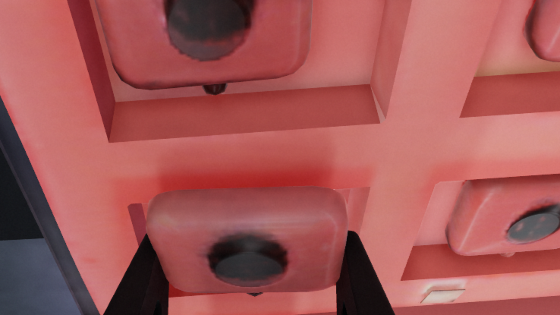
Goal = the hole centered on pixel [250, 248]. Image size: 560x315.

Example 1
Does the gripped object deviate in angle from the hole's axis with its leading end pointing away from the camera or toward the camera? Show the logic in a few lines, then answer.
If it were straight, the gripped object would be seen about 54° from end-on
It's seen about 59° from end-on
Its tail end leans 59 - 54 = 5° away from the camera, so its leading end points toward the camera
=> Toward
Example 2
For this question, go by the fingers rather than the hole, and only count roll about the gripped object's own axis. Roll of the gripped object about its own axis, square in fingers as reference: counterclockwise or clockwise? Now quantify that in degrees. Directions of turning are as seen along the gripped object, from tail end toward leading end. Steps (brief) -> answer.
Across its leading end, its midline runs from (158, 230) to (343, 226)
Square in the fingers, that would run from (157, 228) to (343, 228)
So it's rolled about 3° counterclockwise
=> 3 degrees counterclockwise
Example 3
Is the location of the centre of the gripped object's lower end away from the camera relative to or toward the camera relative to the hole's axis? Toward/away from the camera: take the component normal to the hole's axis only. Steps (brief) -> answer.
Leading end at (249, 228), hole at (250, 248)
Gap along the axis ≈ 16.5 mm
Pushed straight in, it lands at (244, 173)
Its miss has a component of 75.2 px toward the camera
Scale that way ≈ 2.33 px/mm
Offset = 75.2 / 2.33 = 32.3 mm
=> Toward
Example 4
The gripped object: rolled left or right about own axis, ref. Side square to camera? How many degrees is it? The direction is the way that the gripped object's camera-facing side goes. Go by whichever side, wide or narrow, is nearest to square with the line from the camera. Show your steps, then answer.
Across its leading end, its midline runs from (158, 230) to (343, 226)
Square to the camera, that would run from (157, 227) to (342, 230)
So it's rolled about 5° left
=> 5 degrees left
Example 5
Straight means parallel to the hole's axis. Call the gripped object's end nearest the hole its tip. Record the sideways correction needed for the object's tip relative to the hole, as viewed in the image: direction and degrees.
Left, 6°
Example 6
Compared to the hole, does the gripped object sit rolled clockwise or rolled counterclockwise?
Counterclockwise
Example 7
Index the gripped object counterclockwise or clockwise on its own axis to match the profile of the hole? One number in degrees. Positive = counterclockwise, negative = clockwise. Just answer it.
-4
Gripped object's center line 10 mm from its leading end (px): (249, 268)
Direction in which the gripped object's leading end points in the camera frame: [0.03, -0.85, 0.53]
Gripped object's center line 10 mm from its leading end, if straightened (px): (253, 266)
